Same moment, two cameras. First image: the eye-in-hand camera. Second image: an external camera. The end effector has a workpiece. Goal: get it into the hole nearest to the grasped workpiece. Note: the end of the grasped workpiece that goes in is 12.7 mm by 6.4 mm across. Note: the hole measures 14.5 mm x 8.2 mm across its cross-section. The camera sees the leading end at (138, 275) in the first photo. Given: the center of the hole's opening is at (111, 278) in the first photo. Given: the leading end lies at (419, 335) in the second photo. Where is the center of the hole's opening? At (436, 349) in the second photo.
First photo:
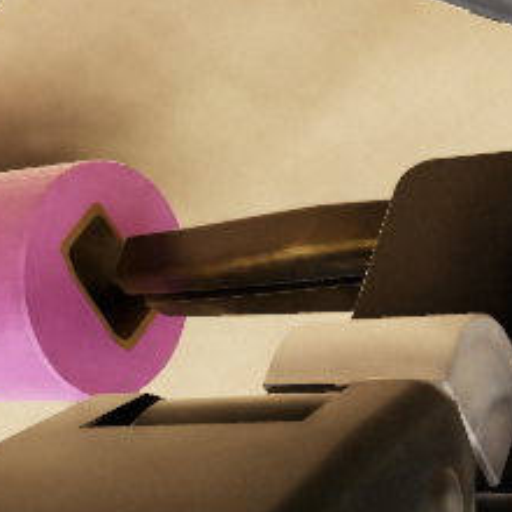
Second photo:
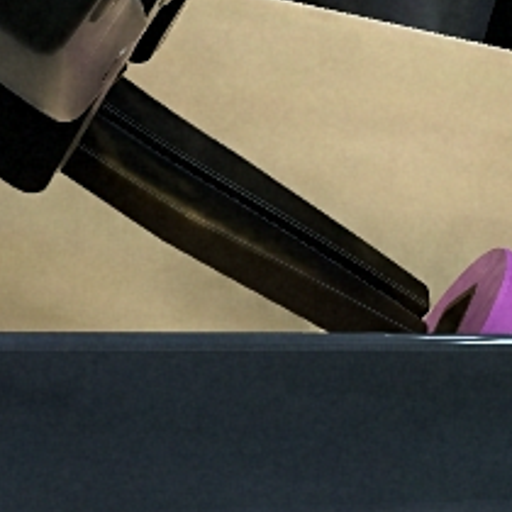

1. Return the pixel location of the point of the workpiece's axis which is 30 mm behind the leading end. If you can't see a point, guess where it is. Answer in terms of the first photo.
(341, 265)
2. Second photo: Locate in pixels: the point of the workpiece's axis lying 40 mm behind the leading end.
(134, 144)
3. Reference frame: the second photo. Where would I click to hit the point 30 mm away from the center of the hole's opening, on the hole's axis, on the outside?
(220, 209)
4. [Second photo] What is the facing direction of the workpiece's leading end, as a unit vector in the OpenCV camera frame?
[0.82, 0.55, 0.16]
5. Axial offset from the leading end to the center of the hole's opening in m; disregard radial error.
0.0021 m
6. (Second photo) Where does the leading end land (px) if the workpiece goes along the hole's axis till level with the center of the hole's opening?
(433, 345)
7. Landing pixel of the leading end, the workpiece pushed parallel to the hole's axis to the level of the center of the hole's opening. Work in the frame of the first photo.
(125, 276)
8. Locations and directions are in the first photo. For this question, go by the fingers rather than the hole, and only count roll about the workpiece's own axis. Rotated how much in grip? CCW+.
+14°
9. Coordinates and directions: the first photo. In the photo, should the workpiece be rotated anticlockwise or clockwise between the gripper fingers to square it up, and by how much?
It should be rotated 14° clockwise between the fingers.
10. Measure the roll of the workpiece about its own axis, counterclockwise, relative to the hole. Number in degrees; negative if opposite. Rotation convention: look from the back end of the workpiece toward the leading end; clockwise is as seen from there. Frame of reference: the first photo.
+19
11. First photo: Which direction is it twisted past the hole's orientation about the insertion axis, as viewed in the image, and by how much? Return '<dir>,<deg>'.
counterclockwise,19
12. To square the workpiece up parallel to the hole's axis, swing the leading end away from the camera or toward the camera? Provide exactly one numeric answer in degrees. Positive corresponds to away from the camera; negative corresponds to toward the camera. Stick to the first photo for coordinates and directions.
0
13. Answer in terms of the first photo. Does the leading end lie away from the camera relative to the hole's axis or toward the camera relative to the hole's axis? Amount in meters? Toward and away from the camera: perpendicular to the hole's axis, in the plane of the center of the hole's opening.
away, 0.0023 m
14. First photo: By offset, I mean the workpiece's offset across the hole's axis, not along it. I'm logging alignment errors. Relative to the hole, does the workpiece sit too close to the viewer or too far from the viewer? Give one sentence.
It sits too far from the viewer.
